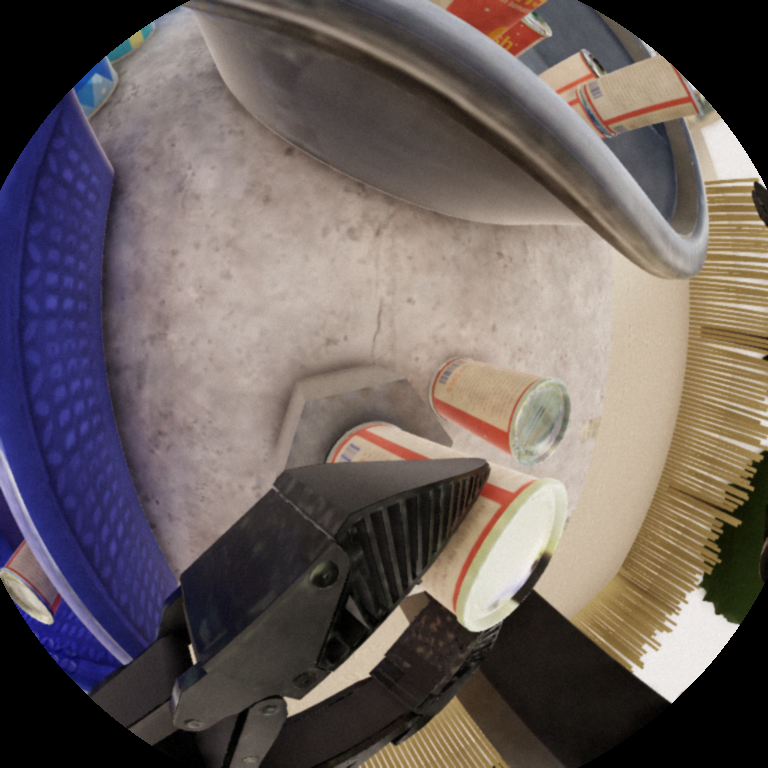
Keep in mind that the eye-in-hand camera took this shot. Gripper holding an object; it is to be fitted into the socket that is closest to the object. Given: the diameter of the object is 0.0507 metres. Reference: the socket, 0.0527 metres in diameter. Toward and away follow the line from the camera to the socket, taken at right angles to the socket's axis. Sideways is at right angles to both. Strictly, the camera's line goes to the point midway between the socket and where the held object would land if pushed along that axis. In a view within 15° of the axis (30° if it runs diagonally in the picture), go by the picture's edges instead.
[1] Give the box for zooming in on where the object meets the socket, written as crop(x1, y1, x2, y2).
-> crop(310, 330, 660, 680)
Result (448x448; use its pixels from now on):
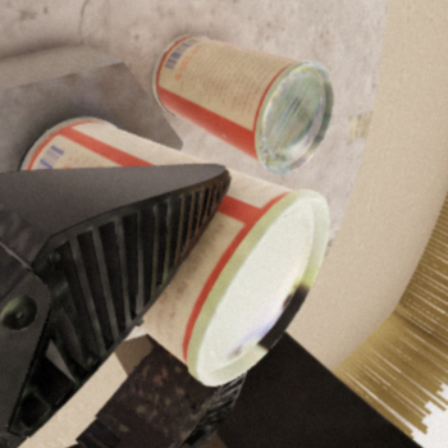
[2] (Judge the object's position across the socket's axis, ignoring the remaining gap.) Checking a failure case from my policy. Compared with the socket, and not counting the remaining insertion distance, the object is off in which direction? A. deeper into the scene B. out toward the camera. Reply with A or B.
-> B
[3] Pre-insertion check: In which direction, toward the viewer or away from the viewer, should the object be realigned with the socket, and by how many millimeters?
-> Away from the viewer, 5 mm
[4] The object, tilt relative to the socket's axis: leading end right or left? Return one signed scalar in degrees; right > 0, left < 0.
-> -13
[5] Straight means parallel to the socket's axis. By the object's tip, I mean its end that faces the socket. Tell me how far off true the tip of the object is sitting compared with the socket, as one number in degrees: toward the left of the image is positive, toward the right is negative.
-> 13°
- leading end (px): [78, 180]
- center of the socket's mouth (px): [79, 178]
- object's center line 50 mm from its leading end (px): [166, 235]
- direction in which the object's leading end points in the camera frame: [-0.53, -0.09, 0.84]
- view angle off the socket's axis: 34°
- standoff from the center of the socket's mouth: 0.008 m
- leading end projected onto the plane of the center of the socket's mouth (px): [72, 171]
